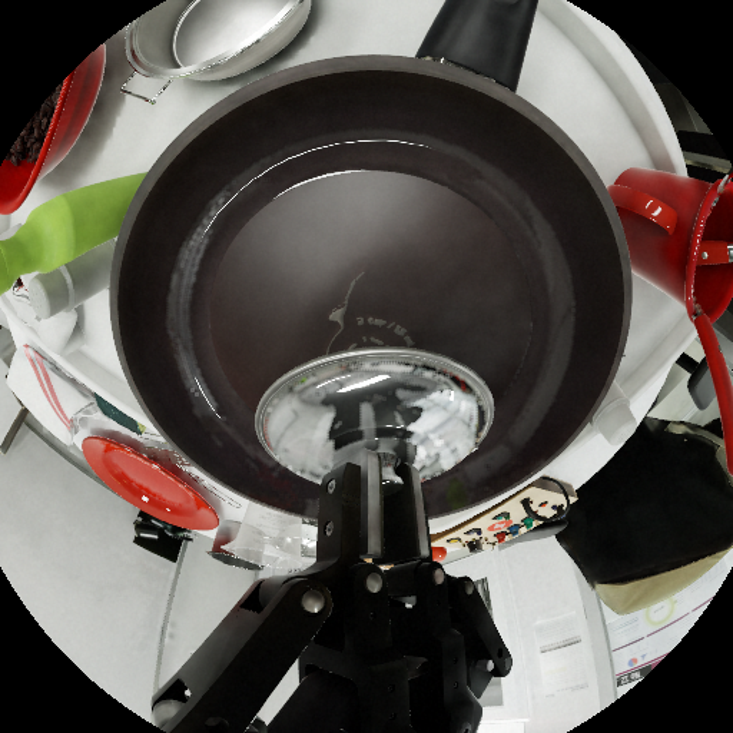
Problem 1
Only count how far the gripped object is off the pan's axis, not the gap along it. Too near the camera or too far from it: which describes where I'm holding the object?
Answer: Too near the camera.

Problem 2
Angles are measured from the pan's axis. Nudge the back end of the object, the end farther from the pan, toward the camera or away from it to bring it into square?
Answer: Toward the camera

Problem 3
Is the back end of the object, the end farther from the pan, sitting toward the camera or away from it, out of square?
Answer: Away from it

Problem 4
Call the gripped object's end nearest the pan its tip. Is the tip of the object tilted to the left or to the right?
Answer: The tip is tilted to the left.

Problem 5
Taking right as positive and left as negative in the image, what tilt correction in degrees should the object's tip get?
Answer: 2.3°

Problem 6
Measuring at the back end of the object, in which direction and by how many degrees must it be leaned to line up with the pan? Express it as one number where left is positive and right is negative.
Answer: +2.3°
